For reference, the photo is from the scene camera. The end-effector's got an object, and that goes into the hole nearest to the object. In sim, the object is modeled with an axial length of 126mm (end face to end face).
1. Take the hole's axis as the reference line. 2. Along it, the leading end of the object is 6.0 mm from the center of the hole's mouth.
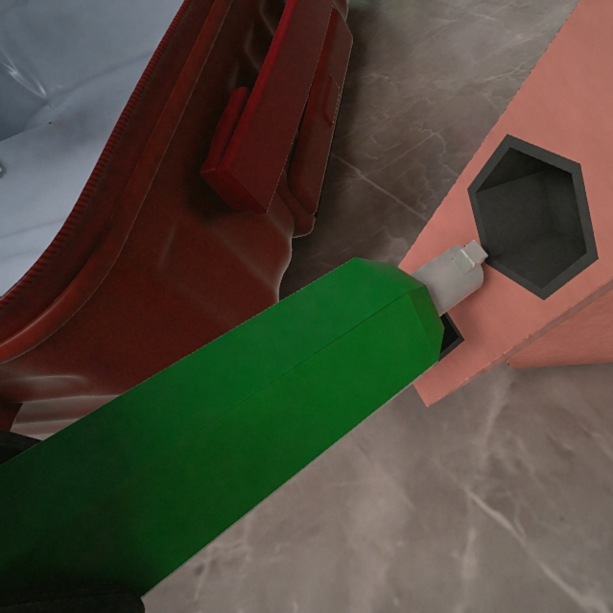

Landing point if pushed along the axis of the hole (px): (482, 259)
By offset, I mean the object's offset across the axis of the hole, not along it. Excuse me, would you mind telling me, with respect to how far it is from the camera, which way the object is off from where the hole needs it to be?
Too far from the camera
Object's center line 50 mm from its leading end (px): (296, 383)
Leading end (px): (465, 267)
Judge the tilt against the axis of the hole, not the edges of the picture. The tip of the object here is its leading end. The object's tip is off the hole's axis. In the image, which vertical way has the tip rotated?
Up
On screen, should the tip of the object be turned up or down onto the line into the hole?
down
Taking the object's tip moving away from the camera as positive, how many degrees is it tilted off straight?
-2°
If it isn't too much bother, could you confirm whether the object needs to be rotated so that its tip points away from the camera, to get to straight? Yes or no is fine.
Yes
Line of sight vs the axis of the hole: 43°
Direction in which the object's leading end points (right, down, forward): [0.72, -0.50, 0.48]
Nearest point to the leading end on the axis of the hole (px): (507, 227)
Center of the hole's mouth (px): (526, 220)
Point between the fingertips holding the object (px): (77, 549)
